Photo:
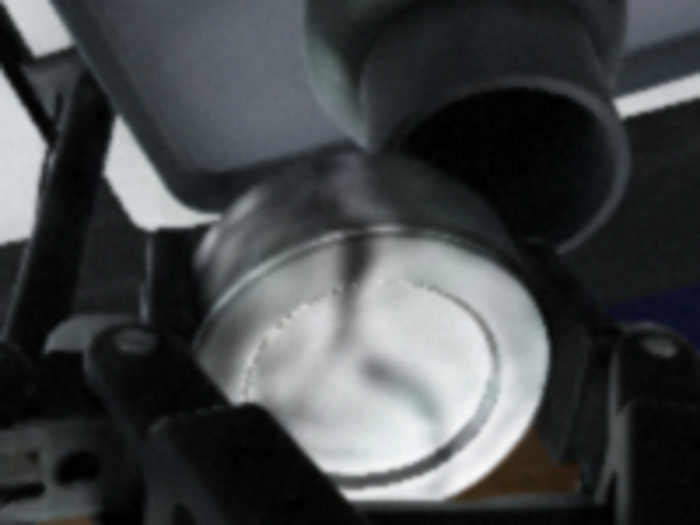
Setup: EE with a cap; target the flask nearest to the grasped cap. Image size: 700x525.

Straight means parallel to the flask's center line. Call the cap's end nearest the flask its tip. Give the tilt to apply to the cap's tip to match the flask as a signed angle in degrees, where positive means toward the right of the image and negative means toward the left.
+8°
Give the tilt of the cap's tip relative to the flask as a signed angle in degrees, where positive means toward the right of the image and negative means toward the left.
-8°
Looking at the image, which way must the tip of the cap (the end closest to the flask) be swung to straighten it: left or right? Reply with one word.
right
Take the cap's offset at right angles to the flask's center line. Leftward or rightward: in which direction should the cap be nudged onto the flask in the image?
Rightward
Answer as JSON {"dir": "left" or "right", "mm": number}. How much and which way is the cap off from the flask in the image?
{"dir": "left", "mm": 28.4}
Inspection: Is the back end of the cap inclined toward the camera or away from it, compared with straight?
The back end is inclined 15° toward the camera.
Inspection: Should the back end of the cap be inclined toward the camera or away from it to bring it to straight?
The back end should be inclined 15° away from the camera.
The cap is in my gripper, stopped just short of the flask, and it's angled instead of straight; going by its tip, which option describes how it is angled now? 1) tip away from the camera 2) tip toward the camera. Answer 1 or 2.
1
